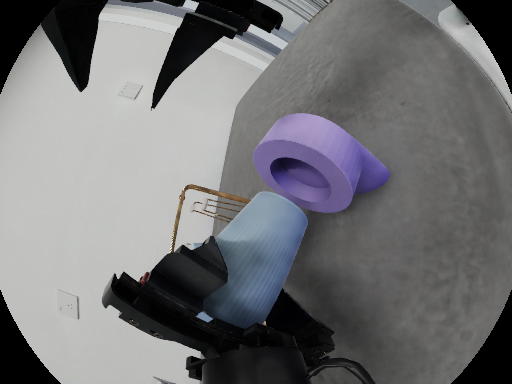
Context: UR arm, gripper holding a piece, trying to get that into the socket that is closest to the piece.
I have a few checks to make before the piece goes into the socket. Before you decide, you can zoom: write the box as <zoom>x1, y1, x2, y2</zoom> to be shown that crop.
<zoom>190, 90, 410, 310</zoom>
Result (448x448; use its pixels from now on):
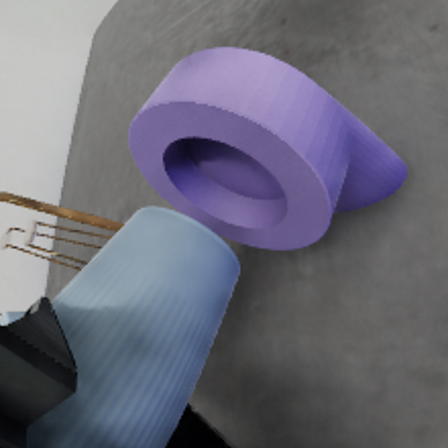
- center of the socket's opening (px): (223, 187)
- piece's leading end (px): (186, 244)
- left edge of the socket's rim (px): (163, 154)
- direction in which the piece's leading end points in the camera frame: [0.53, -0.75, 0.39]
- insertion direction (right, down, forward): [0.52, -0.78, 0.36]
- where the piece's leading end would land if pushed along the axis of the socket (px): (210, 203)
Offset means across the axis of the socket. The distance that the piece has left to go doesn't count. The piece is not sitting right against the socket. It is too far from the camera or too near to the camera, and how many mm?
Too far from the camera, by 20.6 mm.
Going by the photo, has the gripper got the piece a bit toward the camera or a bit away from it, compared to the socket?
A bit away from the camera, 20.6 mm.
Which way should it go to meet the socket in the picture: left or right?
Right
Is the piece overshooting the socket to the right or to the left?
left
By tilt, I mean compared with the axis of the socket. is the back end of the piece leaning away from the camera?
no
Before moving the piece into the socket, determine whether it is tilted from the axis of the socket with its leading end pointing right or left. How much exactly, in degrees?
right, 1°
